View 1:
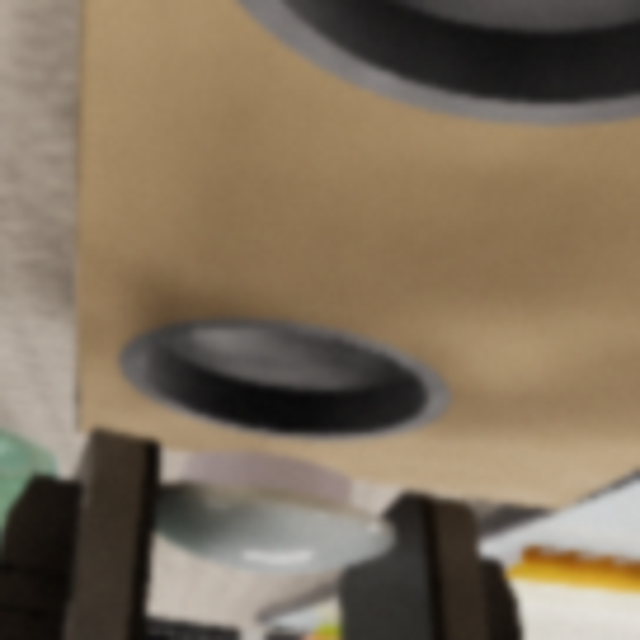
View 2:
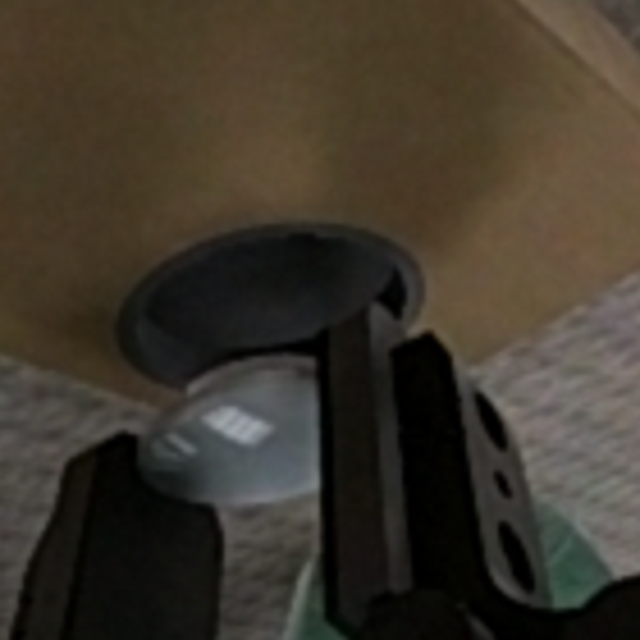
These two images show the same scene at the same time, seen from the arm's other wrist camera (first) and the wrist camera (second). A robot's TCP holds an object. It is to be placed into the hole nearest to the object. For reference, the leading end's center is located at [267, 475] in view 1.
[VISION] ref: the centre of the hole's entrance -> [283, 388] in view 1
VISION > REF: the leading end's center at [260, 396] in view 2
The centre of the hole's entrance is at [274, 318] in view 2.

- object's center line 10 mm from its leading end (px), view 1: [255, 563]
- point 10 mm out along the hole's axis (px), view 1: [273, 469]
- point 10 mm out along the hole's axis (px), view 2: [285, 387]
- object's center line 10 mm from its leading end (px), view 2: [273, 476]
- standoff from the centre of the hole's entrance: 11.8 mm
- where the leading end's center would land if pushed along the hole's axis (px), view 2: [247, 313]
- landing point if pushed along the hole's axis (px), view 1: [279, 376]
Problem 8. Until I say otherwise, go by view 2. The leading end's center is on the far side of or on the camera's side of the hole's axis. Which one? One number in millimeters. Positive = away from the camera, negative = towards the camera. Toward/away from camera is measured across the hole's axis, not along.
-2.2
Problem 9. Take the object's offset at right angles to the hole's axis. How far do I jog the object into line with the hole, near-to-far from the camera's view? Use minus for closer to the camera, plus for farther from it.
+2.2 mm
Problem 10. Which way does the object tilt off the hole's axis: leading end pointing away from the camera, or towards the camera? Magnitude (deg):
towards, 2°
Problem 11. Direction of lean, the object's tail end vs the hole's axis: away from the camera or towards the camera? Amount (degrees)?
away, 2°
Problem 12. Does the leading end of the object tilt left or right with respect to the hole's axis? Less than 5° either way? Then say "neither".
neither
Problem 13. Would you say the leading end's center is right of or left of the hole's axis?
left
